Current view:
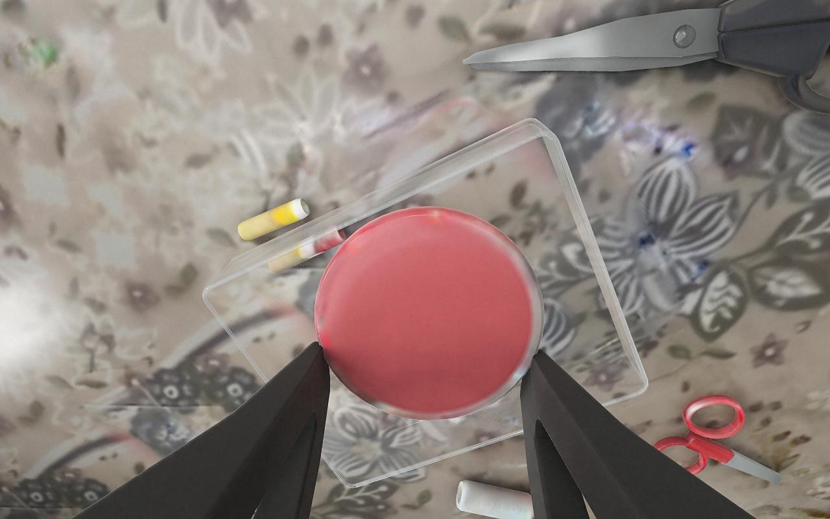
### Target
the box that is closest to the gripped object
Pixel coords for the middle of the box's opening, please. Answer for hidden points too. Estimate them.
(430, 343)

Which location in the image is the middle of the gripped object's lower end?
(428, 313)

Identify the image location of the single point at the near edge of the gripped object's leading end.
(431, 205)

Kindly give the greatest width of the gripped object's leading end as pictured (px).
220 px

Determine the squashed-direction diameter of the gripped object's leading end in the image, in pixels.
202 px

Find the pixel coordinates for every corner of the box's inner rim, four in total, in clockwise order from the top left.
(200, 293), (551, 130), (648, 390), (348, 488)

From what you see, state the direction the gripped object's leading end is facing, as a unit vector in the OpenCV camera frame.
[0.04, -0.30, 0.95]

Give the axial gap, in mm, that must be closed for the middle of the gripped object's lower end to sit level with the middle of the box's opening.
26 mm

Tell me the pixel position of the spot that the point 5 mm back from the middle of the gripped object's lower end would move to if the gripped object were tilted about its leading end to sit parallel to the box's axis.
(428, 326)

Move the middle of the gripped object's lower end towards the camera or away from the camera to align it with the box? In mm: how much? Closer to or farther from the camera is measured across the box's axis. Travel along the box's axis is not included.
away, 26 mm

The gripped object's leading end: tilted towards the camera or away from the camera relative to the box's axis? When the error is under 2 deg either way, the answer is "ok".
away

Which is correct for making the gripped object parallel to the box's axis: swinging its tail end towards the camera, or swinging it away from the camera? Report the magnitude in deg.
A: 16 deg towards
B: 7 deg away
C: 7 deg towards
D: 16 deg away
B

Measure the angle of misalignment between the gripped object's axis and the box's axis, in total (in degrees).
7 deg
